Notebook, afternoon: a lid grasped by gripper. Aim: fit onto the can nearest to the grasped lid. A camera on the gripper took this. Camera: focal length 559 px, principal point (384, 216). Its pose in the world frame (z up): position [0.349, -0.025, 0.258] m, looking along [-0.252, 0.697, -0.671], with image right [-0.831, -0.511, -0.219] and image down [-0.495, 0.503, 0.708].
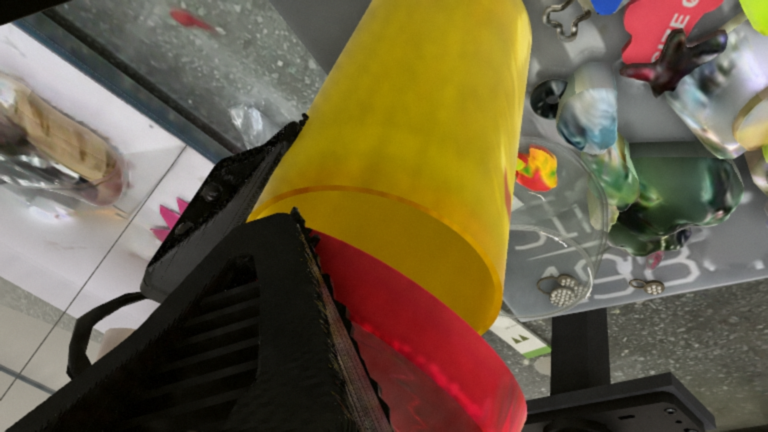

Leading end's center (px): (367, 337)
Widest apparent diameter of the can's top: 270 px
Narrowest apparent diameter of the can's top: 157 px
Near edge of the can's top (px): (392, 192)
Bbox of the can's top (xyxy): [241, 185, 503, 355]
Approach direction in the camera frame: [0.22, -0.71, 0.67]
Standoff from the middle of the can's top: 25.9 mm
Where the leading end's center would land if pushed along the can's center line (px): (388, 261)
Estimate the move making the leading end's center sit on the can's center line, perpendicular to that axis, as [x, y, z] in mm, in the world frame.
[-0.8, 14.3, 0.0]
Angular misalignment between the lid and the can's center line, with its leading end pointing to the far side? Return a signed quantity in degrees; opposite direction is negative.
-11
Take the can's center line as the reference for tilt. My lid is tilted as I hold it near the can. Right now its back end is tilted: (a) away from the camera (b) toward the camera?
a
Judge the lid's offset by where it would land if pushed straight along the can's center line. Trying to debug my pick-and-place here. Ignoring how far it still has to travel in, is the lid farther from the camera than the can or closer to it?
Closer
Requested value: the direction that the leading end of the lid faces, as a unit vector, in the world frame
[-0.20, -0.27, -0.94]
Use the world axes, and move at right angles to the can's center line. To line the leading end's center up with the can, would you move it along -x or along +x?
-x
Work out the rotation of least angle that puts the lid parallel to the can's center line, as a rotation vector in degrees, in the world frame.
[16, -12, 0]
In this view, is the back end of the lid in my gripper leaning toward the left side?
Yes
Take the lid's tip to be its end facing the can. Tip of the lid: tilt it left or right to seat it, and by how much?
Left by 17°
